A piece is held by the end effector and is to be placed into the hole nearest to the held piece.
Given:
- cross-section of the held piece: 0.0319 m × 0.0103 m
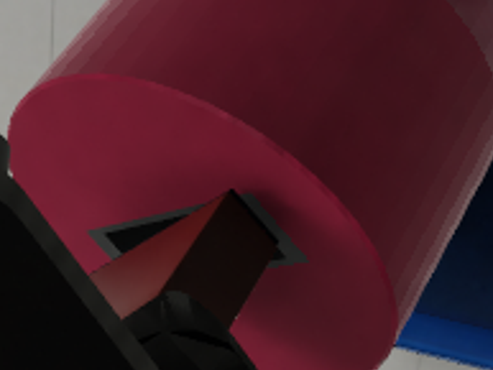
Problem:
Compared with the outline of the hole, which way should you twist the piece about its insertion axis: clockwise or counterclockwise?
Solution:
Twist it clockwise.

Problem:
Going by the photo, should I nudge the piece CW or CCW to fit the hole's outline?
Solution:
Nudge it 7° CW.

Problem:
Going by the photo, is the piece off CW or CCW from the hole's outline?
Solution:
It's off 7° CCW.

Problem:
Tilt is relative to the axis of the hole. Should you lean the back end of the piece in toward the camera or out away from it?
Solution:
away

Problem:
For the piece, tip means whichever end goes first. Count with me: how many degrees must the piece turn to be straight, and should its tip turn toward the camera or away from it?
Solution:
16 degrees, toward the camera.

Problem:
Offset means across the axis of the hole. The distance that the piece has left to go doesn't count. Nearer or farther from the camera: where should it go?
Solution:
farther

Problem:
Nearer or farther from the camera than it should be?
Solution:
nearer

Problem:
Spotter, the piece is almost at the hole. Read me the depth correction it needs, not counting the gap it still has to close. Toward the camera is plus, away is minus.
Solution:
-7.5 mm
